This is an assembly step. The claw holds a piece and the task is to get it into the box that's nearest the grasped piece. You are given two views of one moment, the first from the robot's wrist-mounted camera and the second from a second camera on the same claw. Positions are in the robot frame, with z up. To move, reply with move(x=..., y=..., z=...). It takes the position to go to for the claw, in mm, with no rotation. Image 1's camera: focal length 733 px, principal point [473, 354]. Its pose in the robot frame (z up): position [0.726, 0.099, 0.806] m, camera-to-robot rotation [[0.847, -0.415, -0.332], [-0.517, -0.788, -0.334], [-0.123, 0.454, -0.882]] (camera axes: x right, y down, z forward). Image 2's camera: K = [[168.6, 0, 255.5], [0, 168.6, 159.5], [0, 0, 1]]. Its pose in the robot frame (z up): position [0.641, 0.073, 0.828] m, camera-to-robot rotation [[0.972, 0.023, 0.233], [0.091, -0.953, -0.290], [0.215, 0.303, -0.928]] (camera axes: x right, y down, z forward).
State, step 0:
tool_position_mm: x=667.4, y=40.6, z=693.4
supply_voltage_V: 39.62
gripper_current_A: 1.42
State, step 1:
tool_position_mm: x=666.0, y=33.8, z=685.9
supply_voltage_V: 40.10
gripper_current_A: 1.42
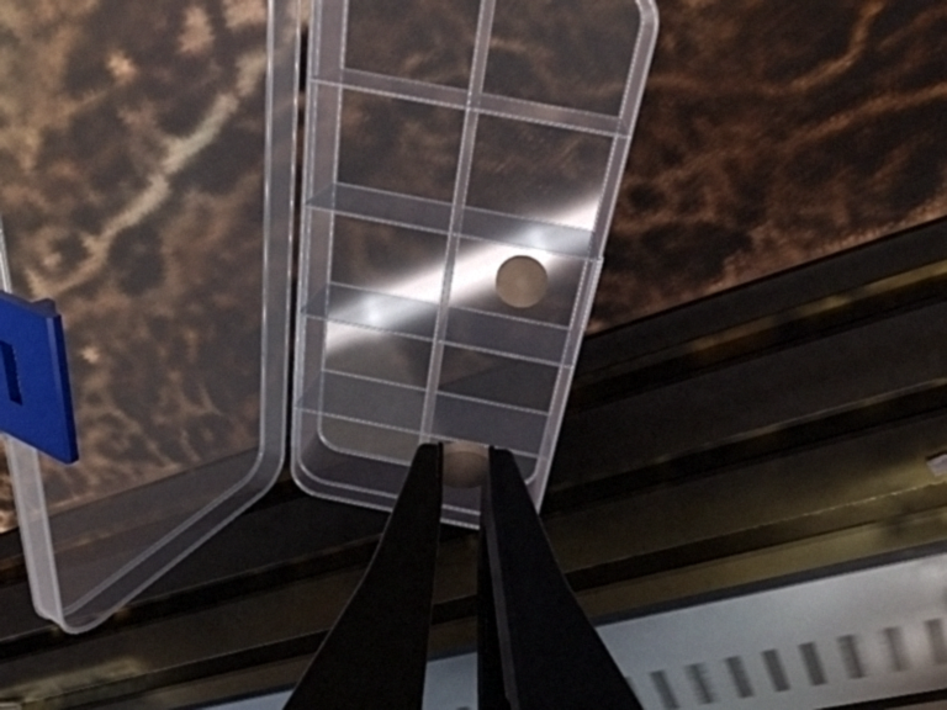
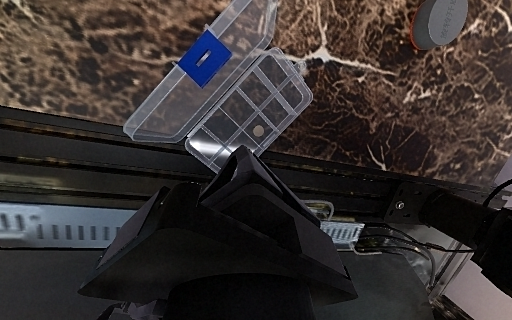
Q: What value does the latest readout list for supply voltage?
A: 40.10 V
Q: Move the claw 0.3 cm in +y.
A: move(x=666.0, y=36.8, z=685.9)
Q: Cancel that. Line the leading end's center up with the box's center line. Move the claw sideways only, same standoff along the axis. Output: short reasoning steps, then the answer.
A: Now at x=666.0, y=33.8, z=685.9
Move by x=3.3, y=-2.3, z=0.0
x: 666.0 + 3.3 = 669.3
y: 33.8 - 2.3 = 31.5
z: 685.9 + 0.0 = 685.9
Answer: move(x=669.3, y=31.5, z=685.9)
